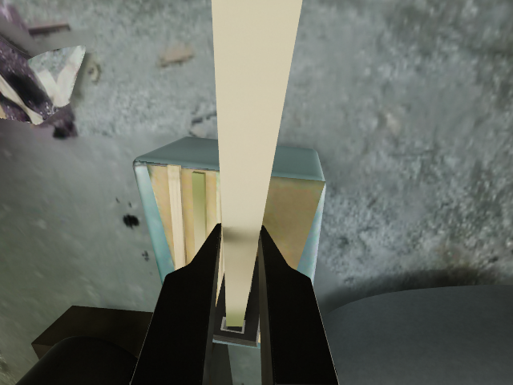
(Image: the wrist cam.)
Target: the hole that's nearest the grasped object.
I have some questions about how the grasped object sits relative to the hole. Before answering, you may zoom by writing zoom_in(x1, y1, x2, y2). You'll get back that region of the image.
zoom_in(190, 270, 290, 370)
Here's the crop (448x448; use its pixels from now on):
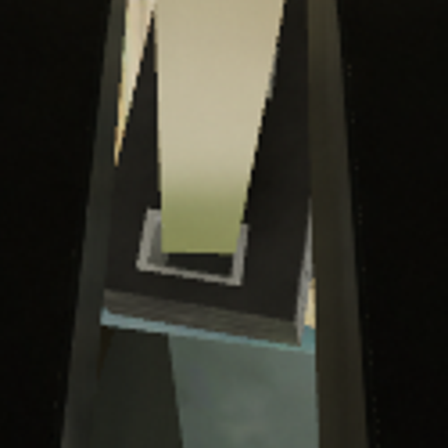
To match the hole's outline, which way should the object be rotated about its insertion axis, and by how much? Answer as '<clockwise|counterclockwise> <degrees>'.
clockwise 9
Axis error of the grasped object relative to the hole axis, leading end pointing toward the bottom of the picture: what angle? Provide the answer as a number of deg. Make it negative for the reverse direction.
-1
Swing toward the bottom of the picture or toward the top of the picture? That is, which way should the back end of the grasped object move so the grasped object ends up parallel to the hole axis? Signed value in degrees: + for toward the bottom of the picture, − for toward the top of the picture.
-1
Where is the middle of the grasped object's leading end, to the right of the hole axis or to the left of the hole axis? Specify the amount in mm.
Right, 2 mm
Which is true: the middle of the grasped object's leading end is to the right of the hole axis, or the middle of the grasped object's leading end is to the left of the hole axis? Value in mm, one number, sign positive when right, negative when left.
2
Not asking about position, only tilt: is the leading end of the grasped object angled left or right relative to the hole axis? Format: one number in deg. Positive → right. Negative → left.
-7
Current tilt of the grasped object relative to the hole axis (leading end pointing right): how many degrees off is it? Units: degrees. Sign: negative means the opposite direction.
-7
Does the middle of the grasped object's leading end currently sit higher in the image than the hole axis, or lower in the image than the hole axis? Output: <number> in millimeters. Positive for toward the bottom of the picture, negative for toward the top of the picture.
0
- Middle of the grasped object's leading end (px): (199, 236)
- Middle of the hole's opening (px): (192, 246)
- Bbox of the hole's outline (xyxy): [145, 215, 239, 278]
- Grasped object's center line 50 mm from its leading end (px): (204, 167)
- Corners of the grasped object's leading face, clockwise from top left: (163, 219), (236, 220), (235, 254), (161, 252)
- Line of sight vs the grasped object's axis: 12°
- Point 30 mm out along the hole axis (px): (175, 208)
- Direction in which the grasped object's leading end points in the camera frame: [-0.09, 0.63, 0.77]
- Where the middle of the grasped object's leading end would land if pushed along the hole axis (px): (202, 244)
